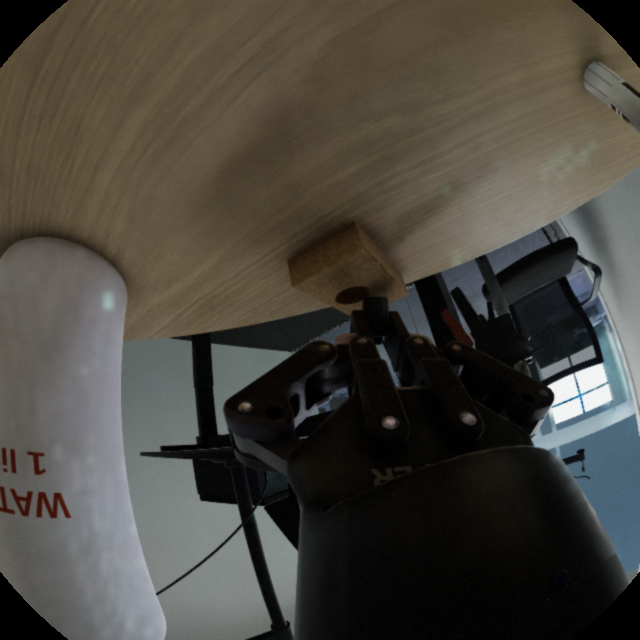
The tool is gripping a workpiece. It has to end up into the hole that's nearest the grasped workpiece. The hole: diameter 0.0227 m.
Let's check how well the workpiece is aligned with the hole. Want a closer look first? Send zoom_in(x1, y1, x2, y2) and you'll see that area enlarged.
zoom_in(300, 230, 420, 350)
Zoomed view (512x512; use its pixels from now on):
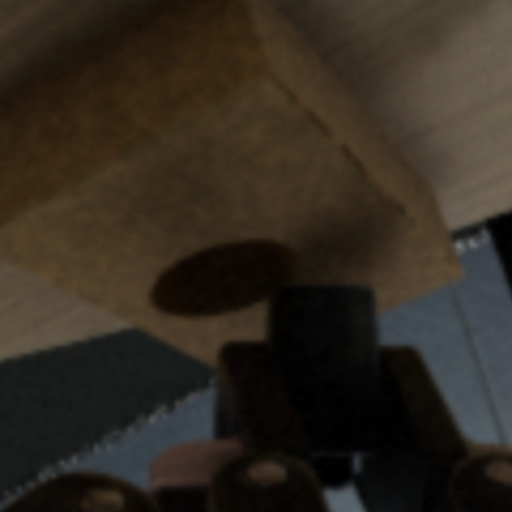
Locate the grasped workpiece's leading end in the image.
(321, 288)
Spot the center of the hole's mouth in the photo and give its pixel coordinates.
(225, 280)
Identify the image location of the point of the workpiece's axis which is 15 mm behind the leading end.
(320, 392)
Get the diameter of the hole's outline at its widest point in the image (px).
156 px
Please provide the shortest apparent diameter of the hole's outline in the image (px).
68 px
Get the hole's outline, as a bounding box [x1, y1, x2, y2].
[150, 239, 299, 318]
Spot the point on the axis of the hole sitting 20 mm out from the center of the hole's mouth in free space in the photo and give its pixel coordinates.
(259, 404)
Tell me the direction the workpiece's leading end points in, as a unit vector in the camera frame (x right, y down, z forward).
[0.01, -1.00, -0.02]
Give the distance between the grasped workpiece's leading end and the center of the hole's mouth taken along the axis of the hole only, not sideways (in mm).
6.2 mm
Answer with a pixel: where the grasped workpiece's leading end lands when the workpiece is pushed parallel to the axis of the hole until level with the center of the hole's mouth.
(310, 251)
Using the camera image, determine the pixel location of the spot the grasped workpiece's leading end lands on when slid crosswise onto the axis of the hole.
(236, 317)
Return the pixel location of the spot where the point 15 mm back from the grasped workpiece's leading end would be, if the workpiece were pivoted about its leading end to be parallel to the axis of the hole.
(351, 382)
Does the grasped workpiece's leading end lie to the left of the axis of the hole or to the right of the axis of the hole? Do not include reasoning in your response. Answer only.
Right
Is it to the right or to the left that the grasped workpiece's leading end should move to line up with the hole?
Left
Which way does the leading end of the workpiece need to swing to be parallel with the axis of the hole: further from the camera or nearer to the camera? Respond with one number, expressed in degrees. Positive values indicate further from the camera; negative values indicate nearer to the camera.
+21
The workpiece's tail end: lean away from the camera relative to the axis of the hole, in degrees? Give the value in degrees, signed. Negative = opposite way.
+21
